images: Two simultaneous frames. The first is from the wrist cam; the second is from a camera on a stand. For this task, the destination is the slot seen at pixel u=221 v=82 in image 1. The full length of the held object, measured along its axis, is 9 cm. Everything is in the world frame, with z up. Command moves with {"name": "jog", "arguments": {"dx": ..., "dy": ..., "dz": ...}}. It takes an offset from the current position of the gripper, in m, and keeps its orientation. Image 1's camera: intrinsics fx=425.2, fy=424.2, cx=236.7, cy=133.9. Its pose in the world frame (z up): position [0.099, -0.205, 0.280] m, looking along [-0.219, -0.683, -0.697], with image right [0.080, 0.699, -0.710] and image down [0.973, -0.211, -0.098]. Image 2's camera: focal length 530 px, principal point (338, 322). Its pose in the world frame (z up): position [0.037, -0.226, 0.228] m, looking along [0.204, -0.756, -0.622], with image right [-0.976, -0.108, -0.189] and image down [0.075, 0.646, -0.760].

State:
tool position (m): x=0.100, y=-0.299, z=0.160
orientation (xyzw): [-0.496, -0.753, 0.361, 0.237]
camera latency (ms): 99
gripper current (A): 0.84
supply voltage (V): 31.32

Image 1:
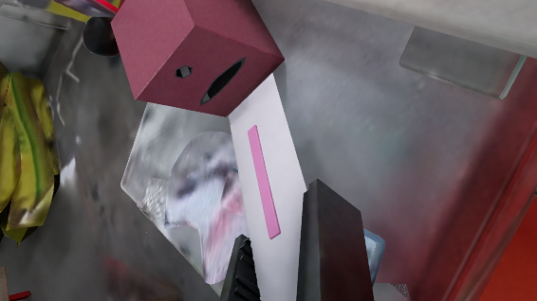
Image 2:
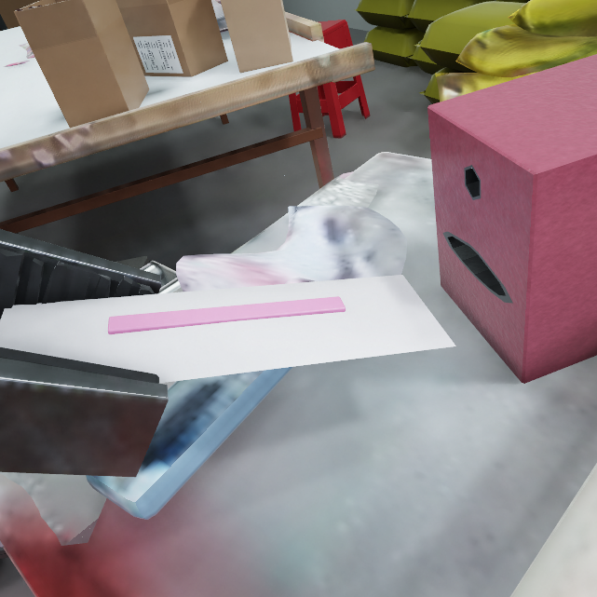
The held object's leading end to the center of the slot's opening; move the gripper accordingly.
{"name": "jog", "arguments": {"dx": -0.012, "dy": -0.019, "dz": -0.002}}

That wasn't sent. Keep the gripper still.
{"name": "jog", "arguments": {"dx": 0.000, "dy": 0.000, "dz": 0.000}}
